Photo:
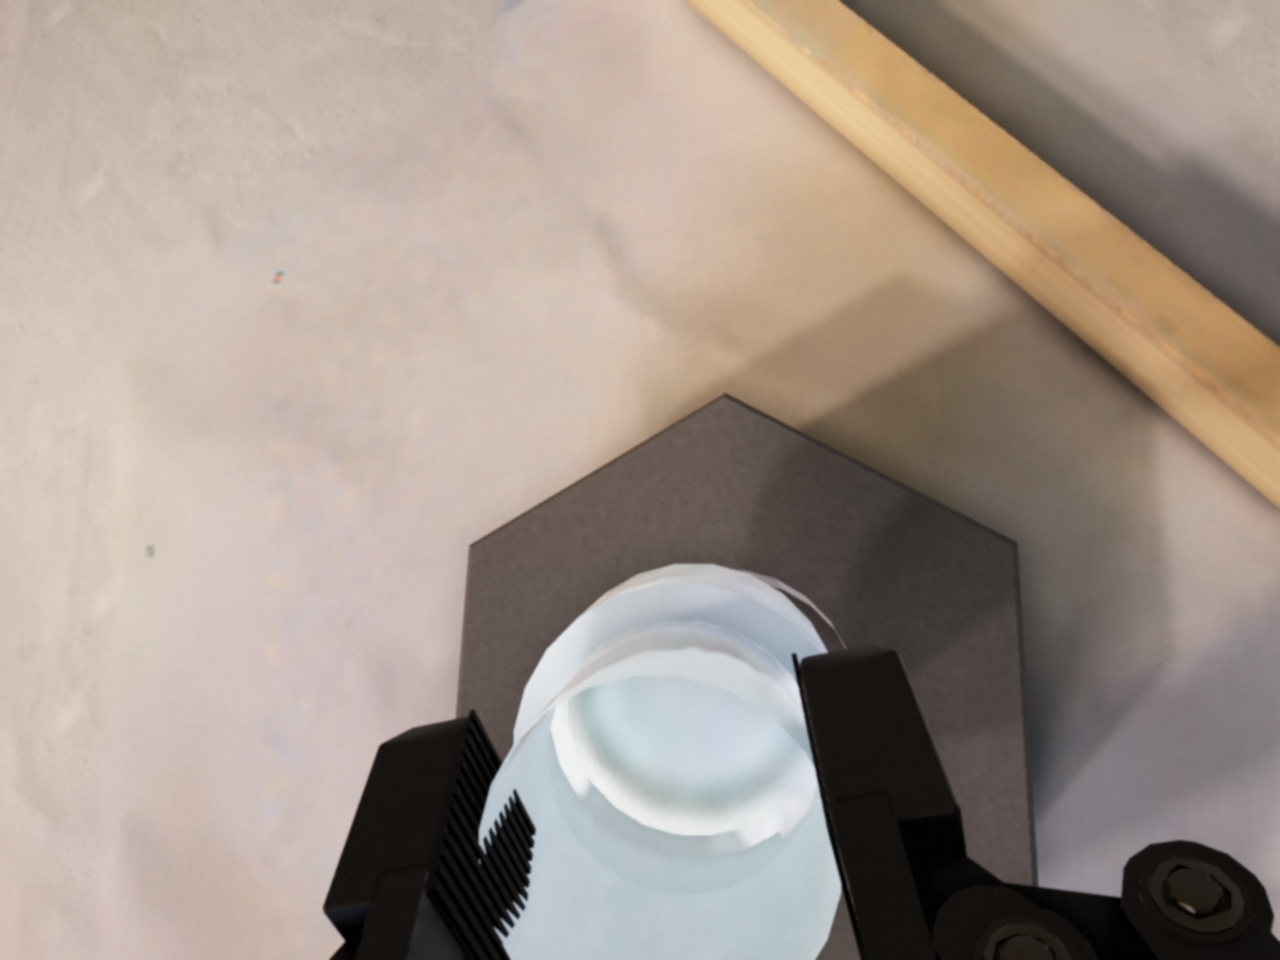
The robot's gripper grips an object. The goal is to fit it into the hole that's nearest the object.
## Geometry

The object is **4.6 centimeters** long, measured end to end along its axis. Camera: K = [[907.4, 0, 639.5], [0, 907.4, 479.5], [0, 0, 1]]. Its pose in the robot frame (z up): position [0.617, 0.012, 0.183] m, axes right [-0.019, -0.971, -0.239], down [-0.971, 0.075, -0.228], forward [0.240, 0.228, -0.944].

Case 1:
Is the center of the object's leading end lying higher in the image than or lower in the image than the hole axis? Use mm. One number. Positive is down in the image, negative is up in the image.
-0.2
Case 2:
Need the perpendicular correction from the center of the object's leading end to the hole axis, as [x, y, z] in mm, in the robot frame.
[-0.2, 0.1, 0.0]
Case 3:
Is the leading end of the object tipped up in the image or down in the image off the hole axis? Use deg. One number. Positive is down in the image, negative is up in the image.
-16
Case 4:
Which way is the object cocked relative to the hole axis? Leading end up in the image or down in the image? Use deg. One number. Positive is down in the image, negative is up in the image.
-16
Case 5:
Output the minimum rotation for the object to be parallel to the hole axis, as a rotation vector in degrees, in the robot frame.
[-6, 16, 0]
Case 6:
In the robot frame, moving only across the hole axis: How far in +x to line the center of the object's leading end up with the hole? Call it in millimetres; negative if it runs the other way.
-0.2
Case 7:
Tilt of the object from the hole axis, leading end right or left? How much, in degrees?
6 deg left
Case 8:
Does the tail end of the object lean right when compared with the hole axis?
Yes
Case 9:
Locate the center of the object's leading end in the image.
(693,706)
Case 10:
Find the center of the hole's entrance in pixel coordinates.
(720,707)
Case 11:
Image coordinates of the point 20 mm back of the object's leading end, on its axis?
(680,759)
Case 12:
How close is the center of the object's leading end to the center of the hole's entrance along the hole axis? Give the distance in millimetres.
Hard to tell when looking along the axis: roughly 17 to 33 mm. A side view would help.
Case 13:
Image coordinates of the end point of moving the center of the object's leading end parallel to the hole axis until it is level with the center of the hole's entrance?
(721,705)
